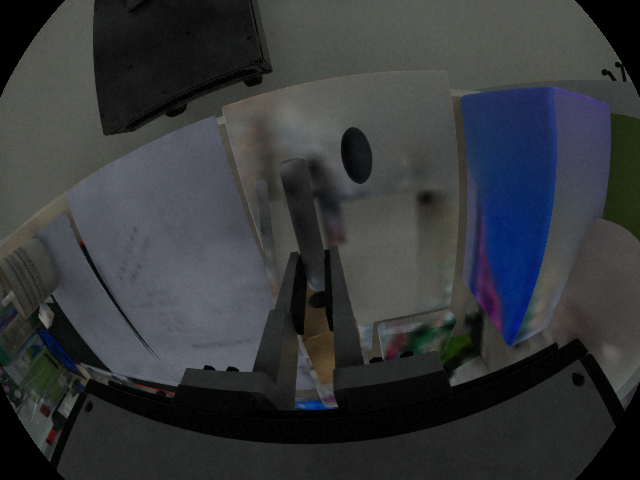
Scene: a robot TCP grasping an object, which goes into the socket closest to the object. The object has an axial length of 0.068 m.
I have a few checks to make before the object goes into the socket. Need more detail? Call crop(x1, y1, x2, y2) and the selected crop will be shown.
crop(240, 190, 420, 370)
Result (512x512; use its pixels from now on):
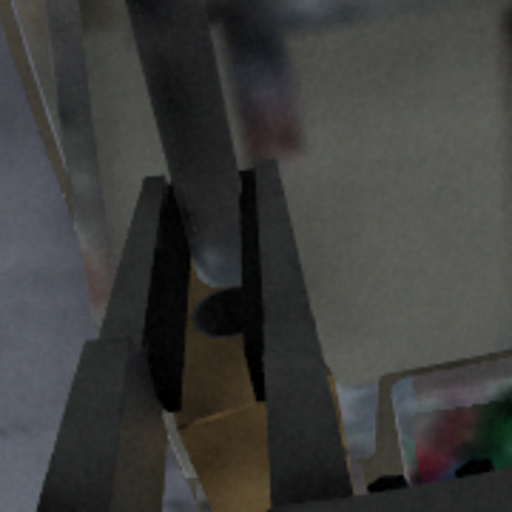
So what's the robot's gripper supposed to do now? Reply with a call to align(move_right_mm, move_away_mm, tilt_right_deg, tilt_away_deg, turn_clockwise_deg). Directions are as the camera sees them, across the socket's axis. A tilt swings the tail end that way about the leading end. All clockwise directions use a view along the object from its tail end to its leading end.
align(-1.3, 10.3, -1, 5, 0)
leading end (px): [227, 269]
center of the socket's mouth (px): [231, 310]
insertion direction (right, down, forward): [0.22, 0.88, 0.42]
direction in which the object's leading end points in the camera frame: [0.18, 0.85, 0.50]
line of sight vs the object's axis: 50 degrees
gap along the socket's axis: 18.2 mm
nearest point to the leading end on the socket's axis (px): [212, 243]
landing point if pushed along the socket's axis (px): [246, 338]
